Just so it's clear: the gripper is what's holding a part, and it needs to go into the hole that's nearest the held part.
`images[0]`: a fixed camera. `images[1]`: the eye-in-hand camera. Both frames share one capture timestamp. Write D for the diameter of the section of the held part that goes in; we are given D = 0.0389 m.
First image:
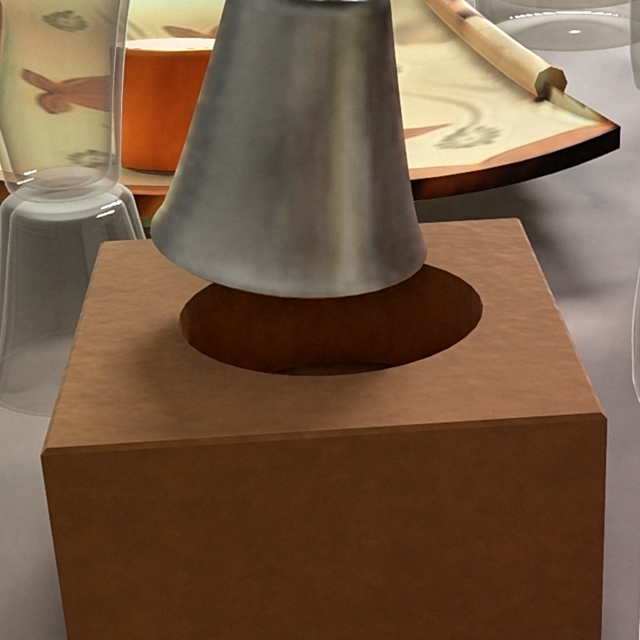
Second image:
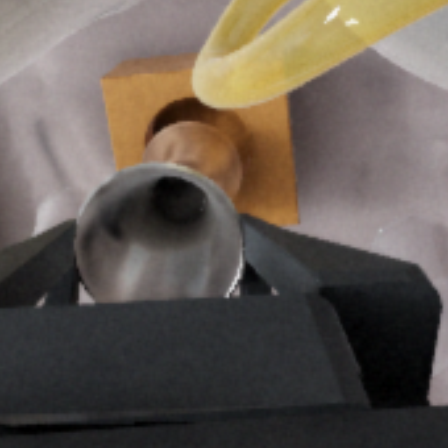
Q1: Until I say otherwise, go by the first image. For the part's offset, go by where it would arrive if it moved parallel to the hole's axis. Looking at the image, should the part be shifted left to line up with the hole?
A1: No

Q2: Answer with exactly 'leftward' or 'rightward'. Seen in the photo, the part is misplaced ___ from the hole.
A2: leftward

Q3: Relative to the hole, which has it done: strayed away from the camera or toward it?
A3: away

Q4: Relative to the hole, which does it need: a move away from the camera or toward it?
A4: toward

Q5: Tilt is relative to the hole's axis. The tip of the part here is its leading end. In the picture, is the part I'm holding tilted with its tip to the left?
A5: Yes

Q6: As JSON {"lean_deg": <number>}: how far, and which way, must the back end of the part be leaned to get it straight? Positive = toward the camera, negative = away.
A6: {"lean_deg": -3}

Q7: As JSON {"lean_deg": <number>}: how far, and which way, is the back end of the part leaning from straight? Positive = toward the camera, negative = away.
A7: {"lean_deg": 3}

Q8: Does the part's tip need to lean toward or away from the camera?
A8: It needs to lean toward the camera.
